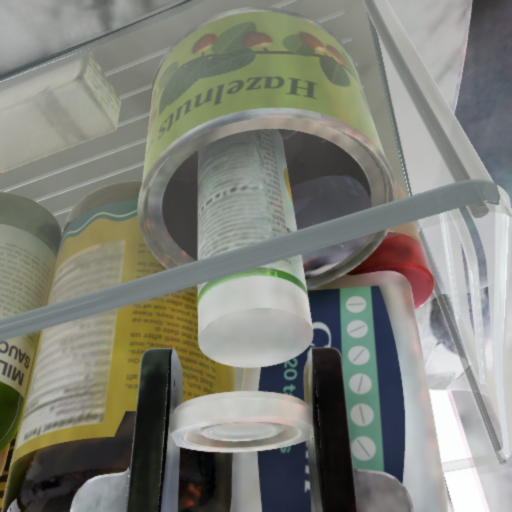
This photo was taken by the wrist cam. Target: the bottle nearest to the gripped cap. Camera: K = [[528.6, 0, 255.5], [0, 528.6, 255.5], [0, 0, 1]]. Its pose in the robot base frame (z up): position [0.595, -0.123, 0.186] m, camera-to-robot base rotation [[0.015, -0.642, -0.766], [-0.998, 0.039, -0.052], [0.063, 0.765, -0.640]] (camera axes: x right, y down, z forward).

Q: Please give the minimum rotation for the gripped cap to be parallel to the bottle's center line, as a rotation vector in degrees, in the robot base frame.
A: [1, 8, 0]
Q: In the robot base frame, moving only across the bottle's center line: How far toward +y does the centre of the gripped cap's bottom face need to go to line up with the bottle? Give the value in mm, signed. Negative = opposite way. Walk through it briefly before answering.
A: Move to the right ≈ 4.5 mm, along [0.03, -1.00, 0.00]
Move further from the camera ≈ -2.1 mm, along [-1.00, -0.03, 0.00]
y: 4.5 × -1.0 + -2.1 × -0.03 = -4.4 mm
Final answer: -4.4
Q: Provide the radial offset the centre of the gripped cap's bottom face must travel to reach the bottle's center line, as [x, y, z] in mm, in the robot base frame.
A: [2.2, -4.5, 0.0]
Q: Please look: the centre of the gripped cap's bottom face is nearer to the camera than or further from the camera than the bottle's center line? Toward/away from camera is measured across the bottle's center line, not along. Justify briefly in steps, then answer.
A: Leading end at (241, 411), bottle at (256, 340)
Gap along the axis ≈ 17.3 mm
Pushed straight on, it lands at (238, 346)
Its miss has a component of 4.3 px further from the camera
Scale that way ≈ 2.04 px/mm
Offset = 4.3 / 2.04 = 2.1 mm
Final answer: Further
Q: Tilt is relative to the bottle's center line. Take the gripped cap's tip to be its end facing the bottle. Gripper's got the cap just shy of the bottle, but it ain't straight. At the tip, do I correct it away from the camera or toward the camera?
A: Away
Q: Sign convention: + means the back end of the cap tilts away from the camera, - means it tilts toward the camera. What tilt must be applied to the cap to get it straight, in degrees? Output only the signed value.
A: -8
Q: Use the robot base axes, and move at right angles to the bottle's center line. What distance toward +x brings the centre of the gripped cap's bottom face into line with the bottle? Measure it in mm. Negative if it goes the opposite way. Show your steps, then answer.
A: Move to the right ≈ 4.5 mm, along [0.03, -1.00, 0.00]
Move further from the camera ≈ -2.1 mm, along [-1.00, -0.03, 0.00]
x: 4.5 × 0.03 + -2.1 × -1.0 = 2.2 mm
Final answer: +2.2
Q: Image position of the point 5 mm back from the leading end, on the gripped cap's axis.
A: (242, 433)
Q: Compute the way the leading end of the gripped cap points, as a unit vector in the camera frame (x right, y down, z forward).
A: [-0.04, -0.85, 0.52]
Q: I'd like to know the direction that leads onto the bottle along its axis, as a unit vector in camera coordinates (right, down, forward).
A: [-0.06, -0.77, 0.64]
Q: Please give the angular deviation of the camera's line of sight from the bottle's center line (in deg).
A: 59
